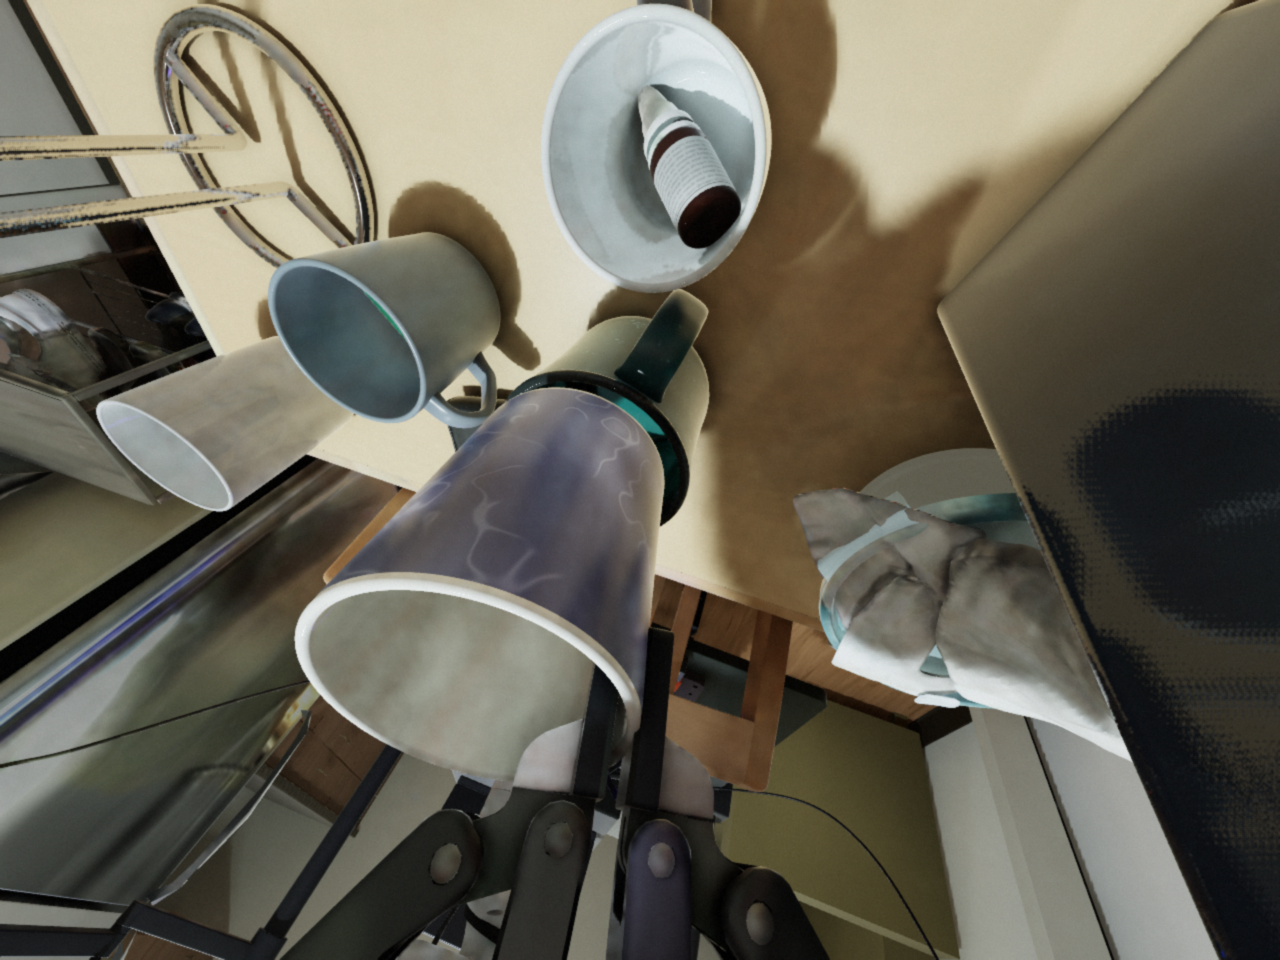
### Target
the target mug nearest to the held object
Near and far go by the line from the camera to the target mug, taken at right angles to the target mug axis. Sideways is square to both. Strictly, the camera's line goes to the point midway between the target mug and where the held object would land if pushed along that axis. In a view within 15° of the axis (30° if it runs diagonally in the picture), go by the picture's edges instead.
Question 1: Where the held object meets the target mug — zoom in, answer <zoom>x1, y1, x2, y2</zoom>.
<zoom>250, 100, 1000, 850</zoom>
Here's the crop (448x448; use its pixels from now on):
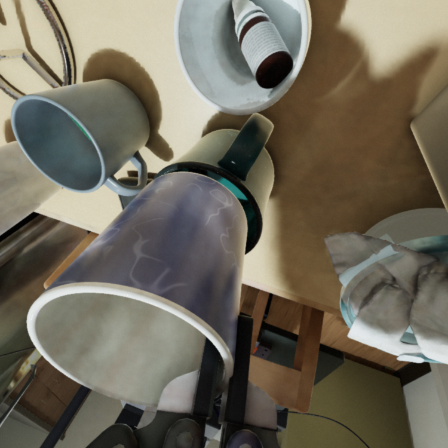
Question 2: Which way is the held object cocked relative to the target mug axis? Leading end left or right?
left
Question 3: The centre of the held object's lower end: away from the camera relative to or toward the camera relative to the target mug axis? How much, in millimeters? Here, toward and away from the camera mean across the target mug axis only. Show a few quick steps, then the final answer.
Leading end at [191, 224], target mug at [202, 218]
Gap along the axis ≈ 41.3 mm
Pushed straight in, it lands at [212, 192]
Its miss has a component of 27.2 px toward the camera
Scale that way ≈ 0.91 px/mm
Offset = 27.2 / 0.91 = 29.9 mm
=> 29.9 mm toward
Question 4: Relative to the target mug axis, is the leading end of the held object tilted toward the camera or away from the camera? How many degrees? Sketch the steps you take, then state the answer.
If it were straight, the held object would be seen about 46° from end-on
It's seen about 37° from end-on
Its rear end leans 46 - 37 = 9° toward the camera, so its leading end points away from the camera
=> 9° away
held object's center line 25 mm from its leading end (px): [181, 247]
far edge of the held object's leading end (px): [171, 259]
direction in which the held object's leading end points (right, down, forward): [0.12, -0.55, 0.82]
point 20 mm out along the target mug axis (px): [193, 233]
